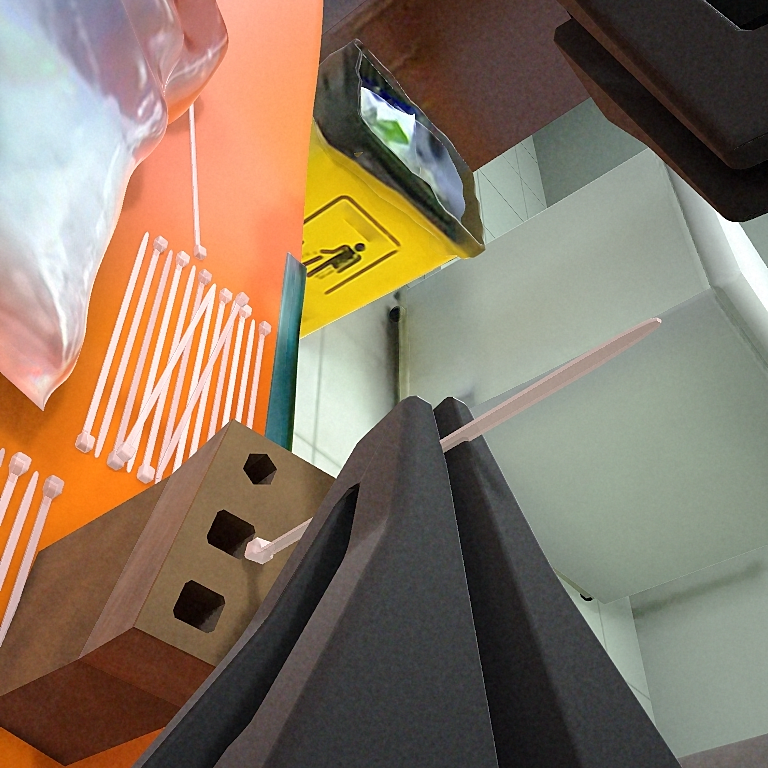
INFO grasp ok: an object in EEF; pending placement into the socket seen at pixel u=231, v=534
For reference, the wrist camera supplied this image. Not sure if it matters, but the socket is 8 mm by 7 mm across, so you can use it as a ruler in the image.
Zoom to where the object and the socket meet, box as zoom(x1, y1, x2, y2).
zoom(170, 470, 330, 630)
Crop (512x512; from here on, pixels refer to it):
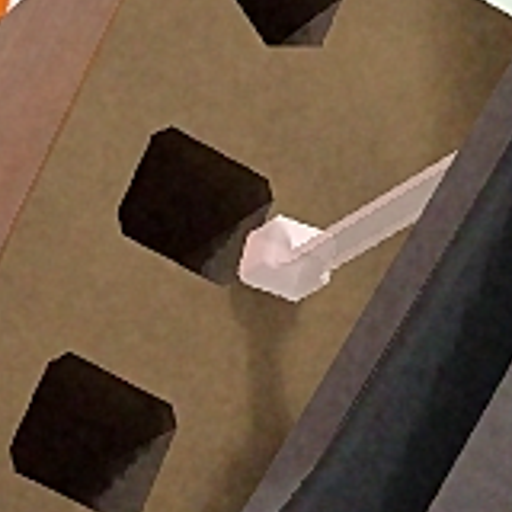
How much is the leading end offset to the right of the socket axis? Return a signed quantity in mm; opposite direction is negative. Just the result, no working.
4.4
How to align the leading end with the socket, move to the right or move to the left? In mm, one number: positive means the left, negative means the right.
4.4
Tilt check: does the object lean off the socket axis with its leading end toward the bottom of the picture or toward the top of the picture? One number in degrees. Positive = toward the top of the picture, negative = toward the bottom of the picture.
0.1
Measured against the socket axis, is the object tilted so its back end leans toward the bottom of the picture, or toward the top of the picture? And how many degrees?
down, 0.1 degrees
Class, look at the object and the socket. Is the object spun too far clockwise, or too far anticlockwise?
anticlockwise
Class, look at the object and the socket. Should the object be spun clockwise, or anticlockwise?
clockwise
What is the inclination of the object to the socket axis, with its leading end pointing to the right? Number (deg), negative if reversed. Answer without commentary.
0.5
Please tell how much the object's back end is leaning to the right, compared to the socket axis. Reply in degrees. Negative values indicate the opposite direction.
-0.5
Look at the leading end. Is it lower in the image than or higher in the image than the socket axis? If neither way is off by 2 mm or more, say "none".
lower
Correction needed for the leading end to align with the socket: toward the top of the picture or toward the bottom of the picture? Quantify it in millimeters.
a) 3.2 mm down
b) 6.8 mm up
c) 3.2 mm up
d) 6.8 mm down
c
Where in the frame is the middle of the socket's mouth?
[196, 206]
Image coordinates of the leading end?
[272, 268]
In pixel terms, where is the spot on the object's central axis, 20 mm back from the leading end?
[427, 175]
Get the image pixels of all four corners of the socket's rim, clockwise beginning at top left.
[159, 119], [280, 185], [234, 293], [109, 227]
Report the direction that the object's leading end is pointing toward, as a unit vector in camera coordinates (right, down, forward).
[-0.50, 0.38, 0.78]
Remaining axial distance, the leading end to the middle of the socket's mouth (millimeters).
1.0 mm
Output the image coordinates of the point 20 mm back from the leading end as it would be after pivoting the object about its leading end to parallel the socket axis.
[430, 174]
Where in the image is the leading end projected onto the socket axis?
[203, 201]
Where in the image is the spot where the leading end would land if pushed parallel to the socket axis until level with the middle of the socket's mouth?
[265, 272]
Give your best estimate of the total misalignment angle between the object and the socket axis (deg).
0.6 degrees
